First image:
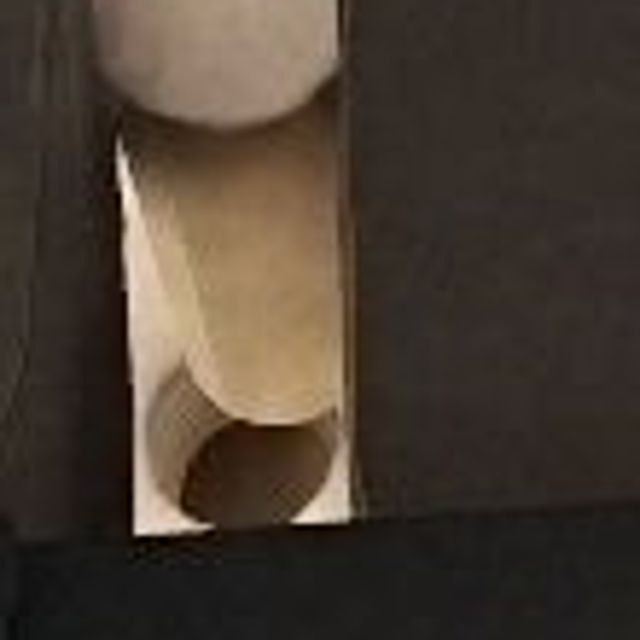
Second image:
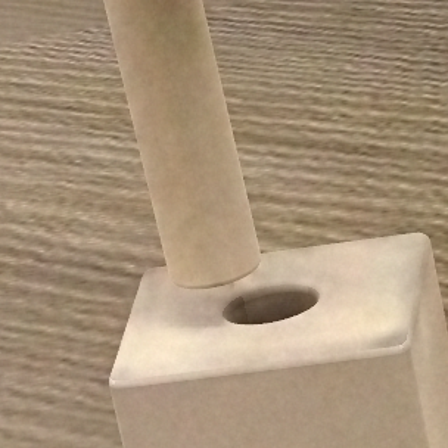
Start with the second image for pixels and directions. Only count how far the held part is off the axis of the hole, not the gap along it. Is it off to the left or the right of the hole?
left

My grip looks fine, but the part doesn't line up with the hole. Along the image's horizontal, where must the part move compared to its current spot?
To the right of it.
